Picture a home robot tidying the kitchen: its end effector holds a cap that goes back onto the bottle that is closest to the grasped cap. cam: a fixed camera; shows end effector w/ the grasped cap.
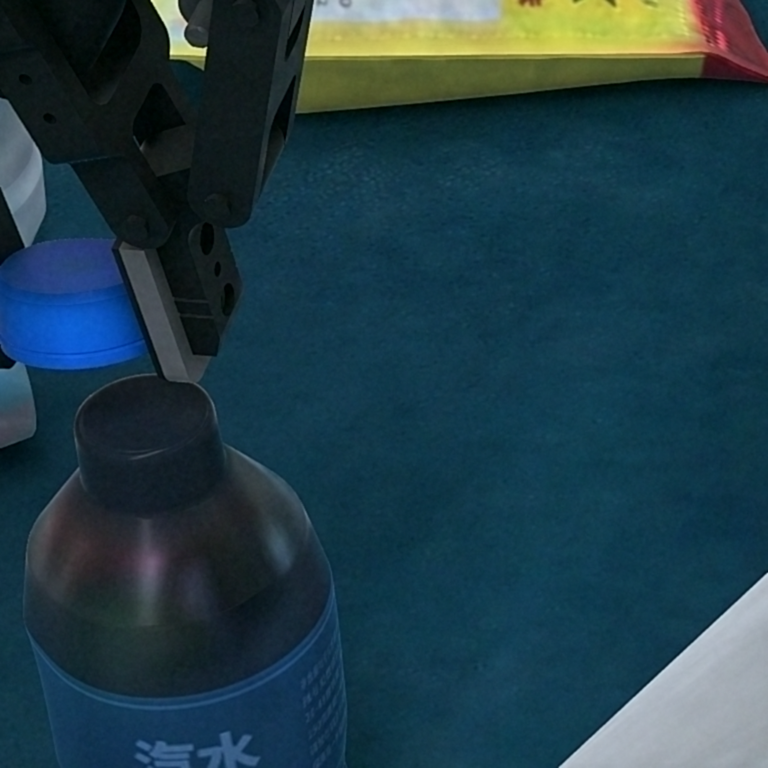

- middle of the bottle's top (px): (142, 411)
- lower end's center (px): (88, 334)
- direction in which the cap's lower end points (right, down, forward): [0.08, 0.91, 0.40]
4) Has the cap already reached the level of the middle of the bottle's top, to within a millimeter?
no
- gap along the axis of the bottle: 15.3 mm
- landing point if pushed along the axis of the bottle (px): (100, 396)
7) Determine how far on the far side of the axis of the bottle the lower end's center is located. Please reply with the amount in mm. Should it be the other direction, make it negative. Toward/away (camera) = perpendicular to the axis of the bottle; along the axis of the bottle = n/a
7.4
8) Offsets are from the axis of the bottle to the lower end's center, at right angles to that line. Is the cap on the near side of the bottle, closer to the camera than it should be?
No
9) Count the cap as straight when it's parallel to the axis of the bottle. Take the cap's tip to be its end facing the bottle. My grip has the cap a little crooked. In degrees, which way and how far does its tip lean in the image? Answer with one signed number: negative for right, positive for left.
3°
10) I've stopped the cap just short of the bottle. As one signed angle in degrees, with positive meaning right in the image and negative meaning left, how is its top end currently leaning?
3°
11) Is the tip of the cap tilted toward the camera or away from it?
toward
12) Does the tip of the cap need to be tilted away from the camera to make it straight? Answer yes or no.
yes
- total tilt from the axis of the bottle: 14°
